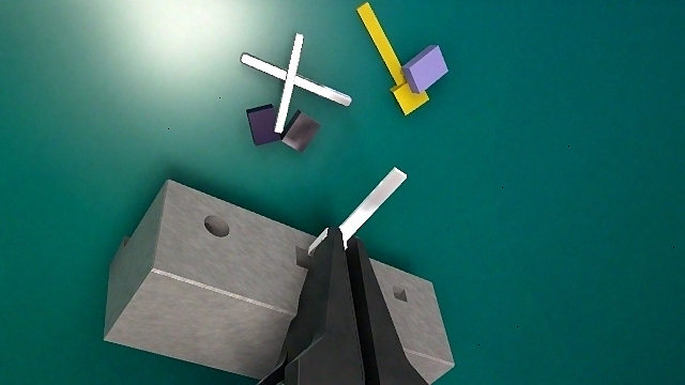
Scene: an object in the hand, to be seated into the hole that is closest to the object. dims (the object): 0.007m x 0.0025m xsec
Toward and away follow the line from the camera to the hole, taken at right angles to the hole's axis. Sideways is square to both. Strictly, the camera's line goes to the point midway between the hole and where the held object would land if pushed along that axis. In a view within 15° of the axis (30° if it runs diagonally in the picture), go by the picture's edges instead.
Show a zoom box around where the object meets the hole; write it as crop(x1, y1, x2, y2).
crop(280, 170, 420, 310)
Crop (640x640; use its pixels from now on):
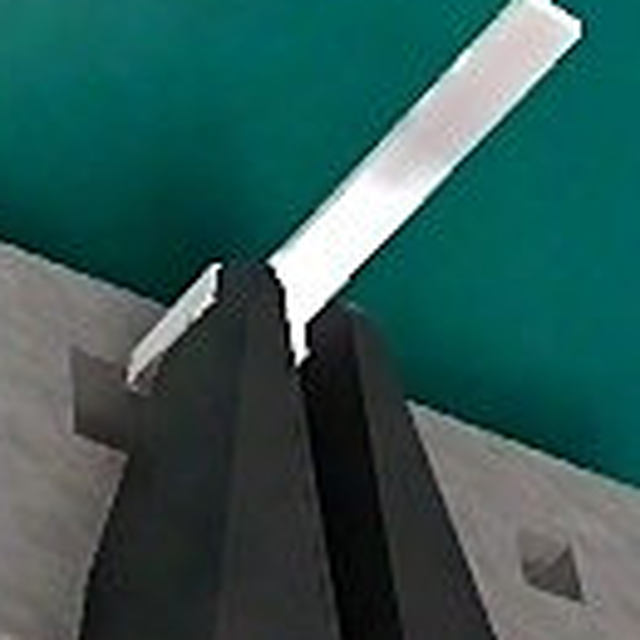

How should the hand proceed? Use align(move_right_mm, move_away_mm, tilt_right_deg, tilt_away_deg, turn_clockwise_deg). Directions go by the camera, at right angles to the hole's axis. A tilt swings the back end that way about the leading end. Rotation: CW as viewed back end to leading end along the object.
align(-0.3, -0.3, -1, 0, -12)

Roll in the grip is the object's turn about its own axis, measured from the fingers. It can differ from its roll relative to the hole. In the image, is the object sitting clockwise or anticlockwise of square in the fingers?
clockwise

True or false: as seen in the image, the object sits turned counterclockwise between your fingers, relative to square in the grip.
False

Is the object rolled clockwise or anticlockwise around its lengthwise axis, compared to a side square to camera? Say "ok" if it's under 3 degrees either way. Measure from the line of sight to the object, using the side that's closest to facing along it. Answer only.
Anticlockwise

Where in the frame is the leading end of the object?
(190, 402)

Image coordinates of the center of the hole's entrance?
(162, 422)

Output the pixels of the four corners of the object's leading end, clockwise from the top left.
(132, 351), (252, 419), (248, 454), (126, 385)

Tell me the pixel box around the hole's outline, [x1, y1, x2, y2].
[69, 346, 255, 499]

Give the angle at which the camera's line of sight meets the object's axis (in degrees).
53.3

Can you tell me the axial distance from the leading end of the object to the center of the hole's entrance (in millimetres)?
1.8

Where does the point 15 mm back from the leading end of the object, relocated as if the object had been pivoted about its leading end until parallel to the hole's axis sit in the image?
(372, 206)

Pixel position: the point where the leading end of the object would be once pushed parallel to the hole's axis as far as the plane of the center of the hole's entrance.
(169, 425)

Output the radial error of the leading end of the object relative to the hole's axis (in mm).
0.4
